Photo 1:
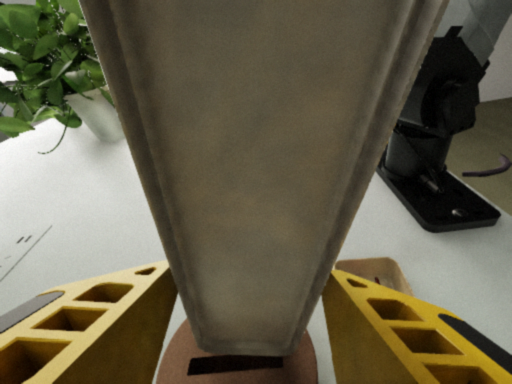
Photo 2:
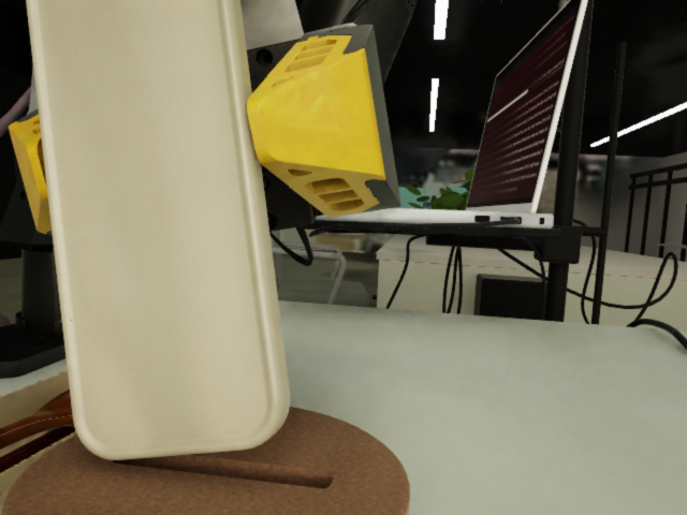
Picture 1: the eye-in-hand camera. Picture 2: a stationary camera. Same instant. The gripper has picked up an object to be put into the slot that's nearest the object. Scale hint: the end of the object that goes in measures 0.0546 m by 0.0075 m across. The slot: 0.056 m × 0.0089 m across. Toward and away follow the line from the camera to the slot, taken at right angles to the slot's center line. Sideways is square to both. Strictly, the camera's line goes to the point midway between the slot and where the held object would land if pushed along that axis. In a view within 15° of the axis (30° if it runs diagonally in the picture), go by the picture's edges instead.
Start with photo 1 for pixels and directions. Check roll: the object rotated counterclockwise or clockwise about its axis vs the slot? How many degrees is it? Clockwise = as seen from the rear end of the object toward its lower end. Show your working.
Across its lower end, its midline runs from [210, 346] to [283, 349]
Matched to the slot, that would run from [210, 348] to [283, 347]
So it's rolled about 3° clockwise
So: clockwise, 3°
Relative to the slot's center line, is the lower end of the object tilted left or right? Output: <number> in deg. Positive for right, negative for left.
-8
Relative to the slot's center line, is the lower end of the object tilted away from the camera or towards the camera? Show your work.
Lower end at [247, 348]
50 mm back along its center line: [249, 310]
If it were straight, that would be at [227, 301]
The difference has a component of 17.4 px towards the camera
At about 1.97 px/mm, that's 17.4 / 1.97 = 8.8 mm
Its rear end leans asin(8.8 / 50) = 10° that way, so its lower end points away from the camera
So: away
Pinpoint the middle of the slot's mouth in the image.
[234, 362]
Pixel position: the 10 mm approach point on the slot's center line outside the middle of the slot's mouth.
[230, 355]
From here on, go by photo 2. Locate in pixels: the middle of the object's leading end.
[184, 454]
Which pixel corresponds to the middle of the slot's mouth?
[223, 467]
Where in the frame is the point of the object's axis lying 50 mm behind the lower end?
[159, 250]
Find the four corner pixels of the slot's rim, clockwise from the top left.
[109, 462], [128, 447], [335, 471], [330, 489]
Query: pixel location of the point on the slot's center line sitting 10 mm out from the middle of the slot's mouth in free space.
[224, 428]
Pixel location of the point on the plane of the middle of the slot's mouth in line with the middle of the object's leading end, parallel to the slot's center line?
[183, 472]
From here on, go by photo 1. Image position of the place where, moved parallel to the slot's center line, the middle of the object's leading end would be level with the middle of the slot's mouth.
[248, 351]
